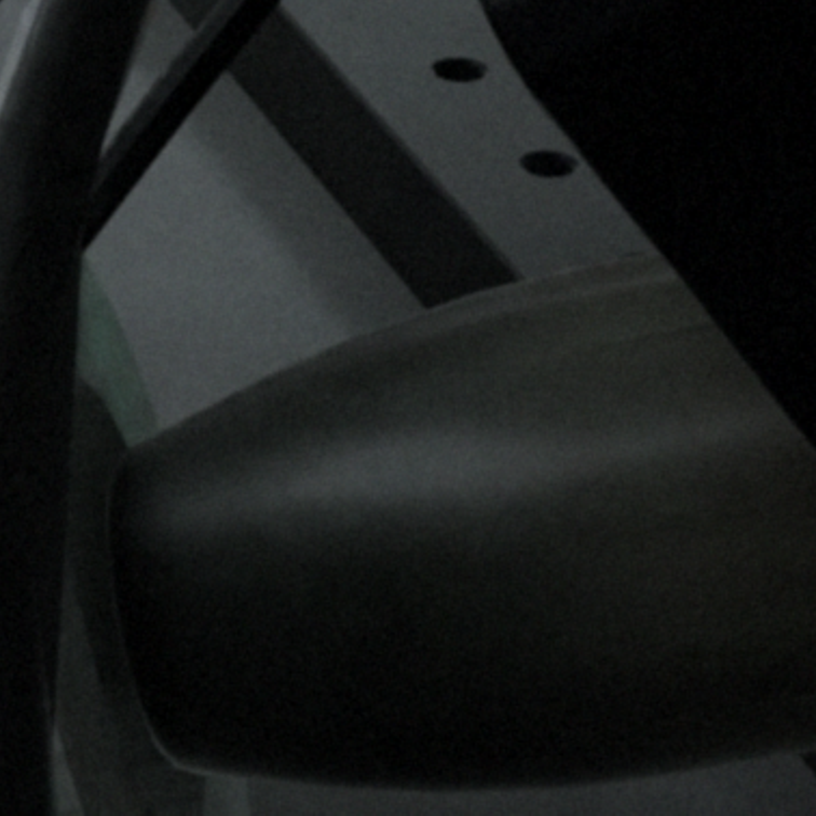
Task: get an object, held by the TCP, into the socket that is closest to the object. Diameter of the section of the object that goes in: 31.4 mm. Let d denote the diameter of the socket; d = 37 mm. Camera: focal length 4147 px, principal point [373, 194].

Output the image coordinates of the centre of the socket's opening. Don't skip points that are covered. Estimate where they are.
[133, 608]
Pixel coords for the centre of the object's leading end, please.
[142, 612]
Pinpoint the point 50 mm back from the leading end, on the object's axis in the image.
[783, 490]
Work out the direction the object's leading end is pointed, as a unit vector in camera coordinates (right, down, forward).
[-0.97, 0.20, 0.13]
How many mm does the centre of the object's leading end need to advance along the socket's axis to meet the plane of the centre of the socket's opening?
1.2 mm
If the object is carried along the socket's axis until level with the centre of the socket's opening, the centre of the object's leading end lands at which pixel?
[127, 616]
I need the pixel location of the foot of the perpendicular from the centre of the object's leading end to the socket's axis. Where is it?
[147, 604]
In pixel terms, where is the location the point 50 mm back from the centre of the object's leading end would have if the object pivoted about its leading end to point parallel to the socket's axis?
[774, 451]
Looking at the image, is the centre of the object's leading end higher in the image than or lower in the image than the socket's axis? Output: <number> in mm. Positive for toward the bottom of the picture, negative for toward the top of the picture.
0.5
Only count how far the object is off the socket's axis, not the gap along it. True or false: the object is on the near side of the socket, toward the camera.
True
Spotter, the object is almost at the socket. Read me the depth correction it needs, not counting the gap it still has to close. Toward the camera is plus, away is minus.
-2.6 mm
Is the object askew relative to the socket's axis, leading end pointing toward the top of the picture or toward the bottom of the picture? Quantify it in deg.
up, 3°
